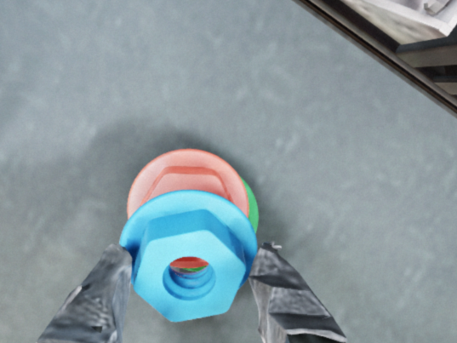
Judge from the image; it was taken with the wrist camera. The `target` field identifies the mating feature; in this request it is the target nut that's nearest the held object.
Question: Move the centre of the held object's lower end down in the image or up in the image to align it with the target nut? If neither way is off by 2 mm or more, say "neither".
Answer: up
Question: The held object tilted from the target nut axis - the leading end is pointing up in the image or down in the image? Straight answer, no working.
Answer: up
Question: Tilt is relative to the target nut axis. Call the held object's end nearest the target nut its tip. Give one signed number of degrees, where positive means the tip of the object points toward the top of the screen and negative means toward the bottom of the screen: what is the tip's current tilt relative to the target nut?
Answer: 16
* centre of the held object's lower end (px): (188, 249)
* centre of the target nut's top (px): (188, 218)
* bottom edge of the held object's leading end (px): (187, 304)
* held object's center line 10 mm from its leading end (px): (189, 272)
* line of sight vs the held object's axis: 32°
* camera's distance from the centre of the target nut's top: 15.3 cm
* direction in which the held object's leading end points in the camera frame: [-0.02, -0.47, 0.88]
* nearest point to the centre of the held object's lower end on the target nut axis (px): (189, 226)
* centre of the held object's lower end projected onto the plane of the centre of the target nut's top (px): (187, 240)
